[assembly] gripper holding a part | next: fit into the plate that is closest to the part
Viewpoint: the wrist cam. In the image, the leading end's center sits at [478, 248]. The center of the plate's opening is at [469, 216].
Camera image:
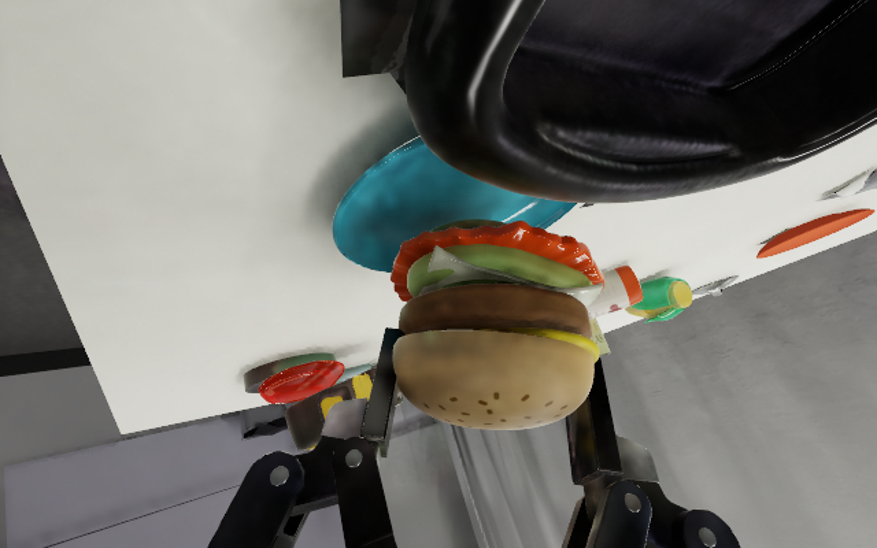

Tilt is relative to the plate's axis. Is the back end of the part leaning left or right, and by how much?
Left, 18°
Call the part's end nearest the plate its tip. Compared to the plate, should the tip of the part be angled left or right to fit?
Left.
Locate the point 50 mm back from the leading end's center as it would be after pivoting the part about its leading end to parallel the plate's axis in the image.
[521, 373]
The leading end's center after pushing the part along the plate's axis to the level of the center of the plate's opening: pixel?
[472, 231]
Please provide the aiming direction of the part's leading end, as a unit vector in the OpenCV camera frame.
[0.07, -0.90, 0.43]
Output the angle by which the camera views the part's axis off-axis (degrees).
60°
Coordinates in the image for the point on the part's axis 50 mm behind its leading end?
[474, 376]
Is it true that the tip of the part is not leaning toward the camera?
Yes
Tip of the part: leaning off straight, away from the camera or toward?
Away
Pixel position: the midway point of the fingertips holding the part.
[488, 341]
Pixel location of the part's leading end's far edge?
[484, 273]
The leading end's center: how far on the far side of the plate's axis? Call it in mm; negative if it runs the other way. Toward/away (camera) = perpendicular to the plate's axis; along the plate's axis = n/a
13
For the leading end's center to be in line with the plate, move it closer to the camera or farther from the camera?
closer
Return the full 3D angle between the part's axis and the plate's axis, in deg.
20°
